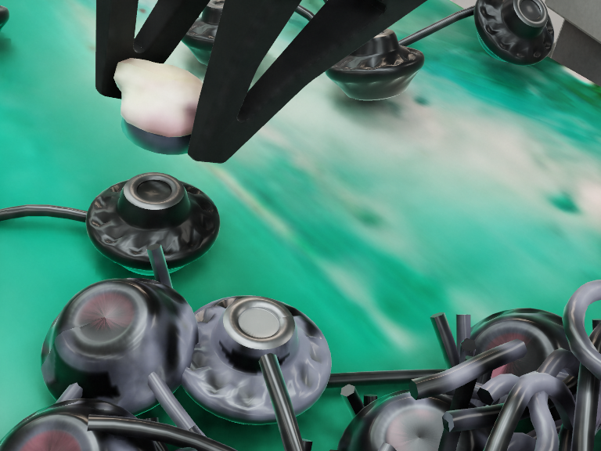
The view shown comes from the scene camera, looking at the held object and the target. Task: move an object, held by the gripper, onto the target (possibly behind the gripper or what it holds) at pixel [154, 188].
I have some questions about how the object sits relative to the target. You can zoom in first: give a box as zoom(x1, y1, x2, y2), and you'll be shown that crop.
zoom(40, 80, 220, 260)
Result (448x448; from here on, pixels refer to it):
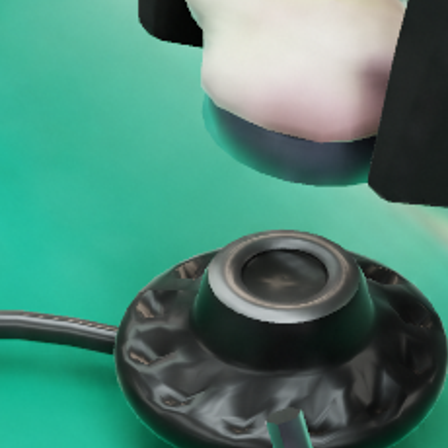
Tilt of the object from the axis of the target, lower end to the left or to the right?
Left
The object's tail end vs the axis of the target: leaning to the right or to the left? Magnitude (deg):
Right, 6°
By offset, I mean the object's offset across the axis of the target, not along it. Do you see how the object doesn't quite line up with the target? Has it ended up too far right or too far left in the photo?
It's ended up too far right.
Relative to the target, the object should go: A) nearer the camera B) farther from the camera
A
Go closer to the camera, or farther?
Closer.
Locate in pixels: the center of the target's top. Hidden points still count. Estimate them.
[284, 270]
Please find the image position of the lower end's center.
[312, 121]
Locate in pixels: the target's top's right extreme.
[363, 272]
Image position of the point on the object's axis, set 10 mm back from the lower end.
[322, 48]
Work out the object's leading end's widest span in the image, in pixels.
220 px
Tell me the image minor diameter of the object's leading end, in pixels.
123 px
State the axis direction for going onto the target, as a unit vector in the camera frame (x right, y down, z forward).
[-0.12, 0.76, 0.64]
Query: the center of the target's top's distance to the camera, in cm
25.1 cm
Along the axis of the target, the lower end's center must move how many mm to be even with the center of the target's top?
19.8 mm
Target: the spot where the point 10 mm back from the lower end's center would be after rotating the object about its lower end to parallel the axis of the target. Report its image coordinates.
[314, 47]
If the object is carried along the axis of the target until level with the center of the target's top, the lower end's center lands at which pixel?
[309, 257]
